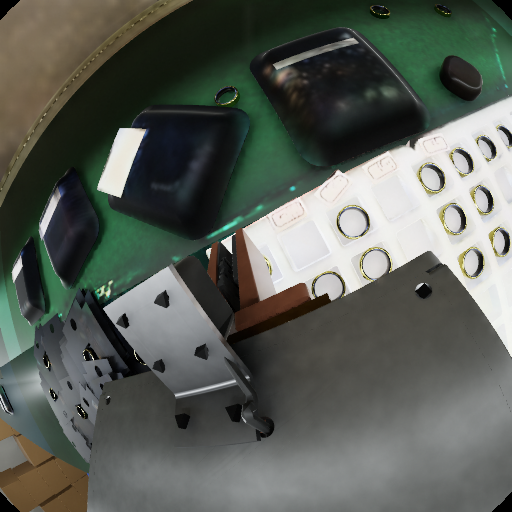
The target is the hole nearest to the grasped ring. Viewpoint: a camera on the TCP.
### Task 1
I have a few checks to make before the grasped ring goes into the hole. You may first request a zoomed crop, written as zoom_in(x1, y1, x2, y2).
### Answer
zoom_in(200, 220, 300, 320)
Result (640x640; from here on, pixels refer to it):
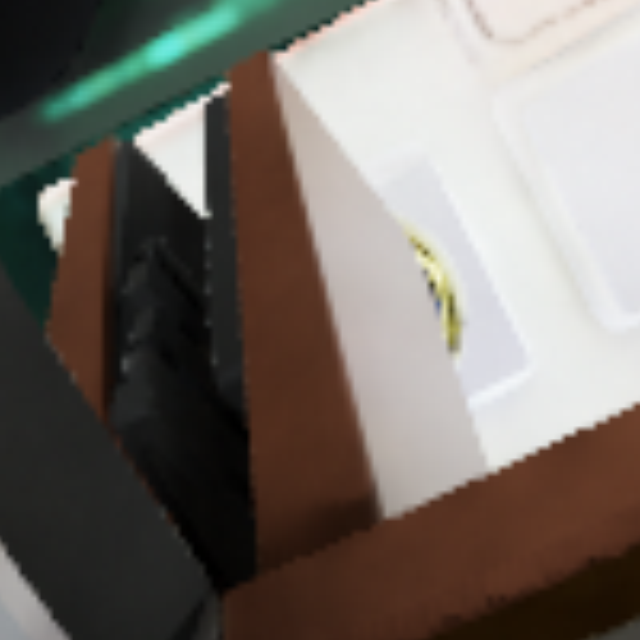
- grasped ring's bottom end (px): (354, 315)
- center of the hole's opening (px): (365, 312)
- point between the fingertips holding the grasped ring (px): (249, 207)
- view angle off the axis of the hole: 16°
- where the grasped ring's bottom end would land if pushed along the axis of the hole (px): (373, 311)
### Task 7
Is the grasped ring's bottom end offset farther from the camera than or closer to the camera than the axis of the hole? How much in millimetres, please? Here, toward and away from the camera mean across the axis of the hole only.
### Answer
closer, 0.8 mm
